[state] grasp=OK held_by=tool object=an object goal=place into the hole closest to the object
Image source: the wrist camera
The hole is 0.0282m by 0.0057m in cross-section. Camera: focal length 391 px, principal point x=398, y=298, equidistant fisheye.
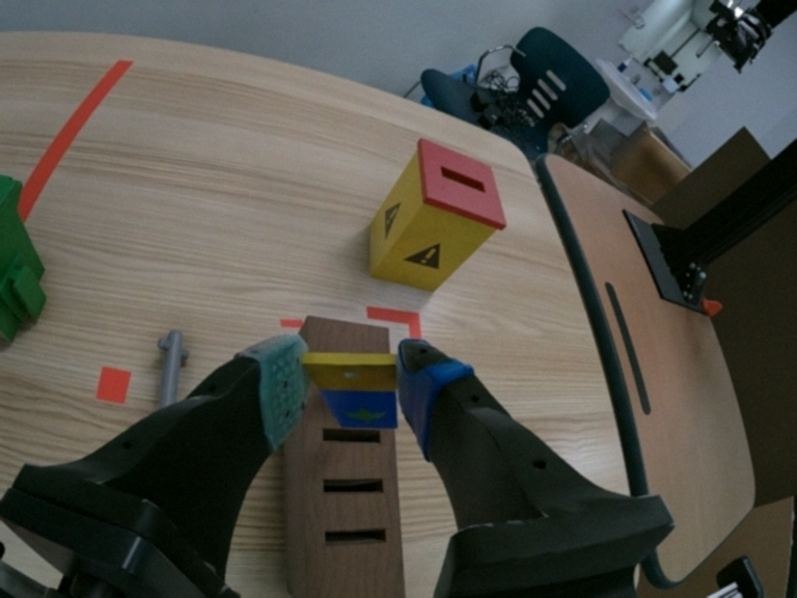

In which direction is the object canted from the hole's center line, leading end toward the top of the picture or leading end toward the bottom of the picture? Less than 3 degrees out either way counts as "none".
Down

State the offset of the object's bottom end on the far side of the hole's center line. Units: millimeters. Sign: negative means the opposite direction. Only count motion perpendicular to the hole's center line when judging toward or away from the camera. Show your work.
Leading end at x=369, y=425, hole at x=351, y=436
Gap along the axis ≈ 12.9 mm
Pushed straight in, it lands at x=359, y=430
Its miss has a component of 9.9 px to the far side
Scale that way ≈ 1.93 px/mm
Offset = 9.9 / 1.93 = 5.1 mm
Final answer: 5.1

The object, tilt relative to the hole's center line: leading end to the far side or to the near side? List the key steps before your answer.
Leading end at x=369, y=425
50 mm back along its center line: x=357, y=389
If it were straight, that would be at x=423, y=395
The difference has a component of 47.2 px to the near side
At about 2.59 px/mm, that's 47.2 / 2.59 = 18.2 mm
Its tail end leans asin(18.2 / 50) = 21° that way, so its leading end points to the far side
Final answer: Far side

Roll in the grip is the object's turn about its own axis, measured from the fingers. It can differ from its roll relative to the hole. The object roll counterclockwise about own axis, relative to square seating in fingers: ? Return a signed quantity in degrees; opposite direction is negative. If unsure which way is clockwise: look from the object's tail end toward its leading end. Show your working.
Across its leading end, its midline runs from x=340, y=424 to x=398, y=425
Square in the fingers, that would run from x=340, y=424 to x=398, y=424
So it's rolled about 1° clockwise
Final answer: -1

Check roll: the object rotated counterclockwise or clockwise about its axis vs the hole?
Clockwise

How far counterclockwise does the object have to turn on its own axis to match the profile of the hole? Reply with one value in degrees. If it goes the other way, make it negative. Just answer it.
5

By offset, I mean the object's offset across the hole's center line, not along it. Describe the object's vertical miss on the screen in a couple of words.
Too far up
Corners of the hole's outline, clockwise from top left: x=321, y=428, x=379, y=431, x=380, y=443, x=321, y=441
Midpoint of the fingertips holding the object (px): x=354, y=339
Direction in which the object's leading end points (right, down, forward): [0.01, 0.53, 0.85]
